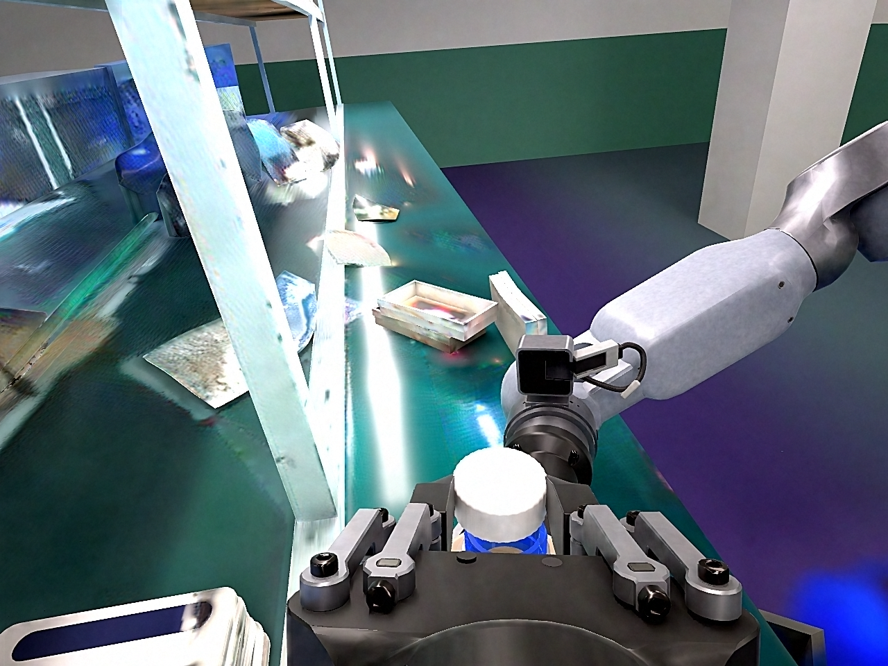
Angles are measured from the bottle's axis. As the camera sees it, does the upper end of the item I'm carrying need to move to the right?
No
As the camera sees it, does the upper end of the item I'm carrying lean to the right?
Yes
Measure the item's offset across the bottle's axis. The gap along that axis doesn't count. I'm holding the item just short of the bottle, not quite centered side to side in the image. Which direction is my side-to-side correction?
Rightward.
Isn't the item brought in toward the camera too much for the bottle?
No
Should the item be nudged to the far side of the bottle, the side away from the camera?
No
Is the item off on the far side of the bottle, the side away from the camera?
Yes
